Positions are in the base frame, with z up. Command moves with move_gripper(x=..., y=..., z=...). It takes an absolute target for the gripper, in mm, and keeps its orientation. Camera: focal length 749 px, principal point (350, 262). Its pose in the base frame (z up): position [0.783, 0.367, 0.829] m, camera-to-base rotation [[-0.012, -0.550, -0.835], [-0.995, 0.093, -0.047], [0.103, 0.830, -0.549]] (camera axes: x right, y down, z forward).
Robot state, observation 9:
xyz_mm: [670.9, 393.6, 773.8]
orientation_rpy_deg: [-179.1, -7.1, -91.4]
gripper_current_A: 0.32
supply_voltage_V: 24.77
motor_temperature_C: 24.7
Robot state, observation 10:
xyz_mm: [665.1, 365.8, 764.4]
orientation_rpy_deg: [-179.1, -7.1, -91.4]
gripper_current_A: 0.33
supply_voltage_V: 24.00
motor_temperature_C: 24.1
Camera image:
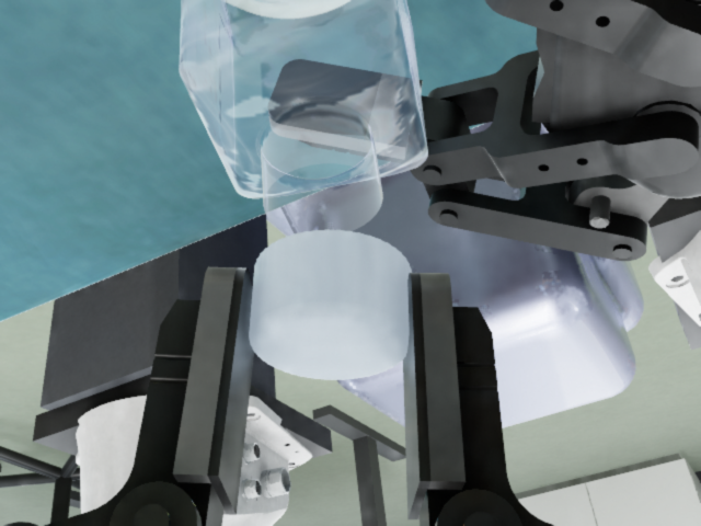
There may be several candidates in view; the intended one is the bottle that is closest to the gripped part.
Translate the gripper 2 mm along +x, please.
move_gripper(x=667.1, y=365.8, z=764.4)
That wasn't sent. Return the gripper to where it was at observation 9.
move_gripper(x=670.9, y=393.6, z=773.8)
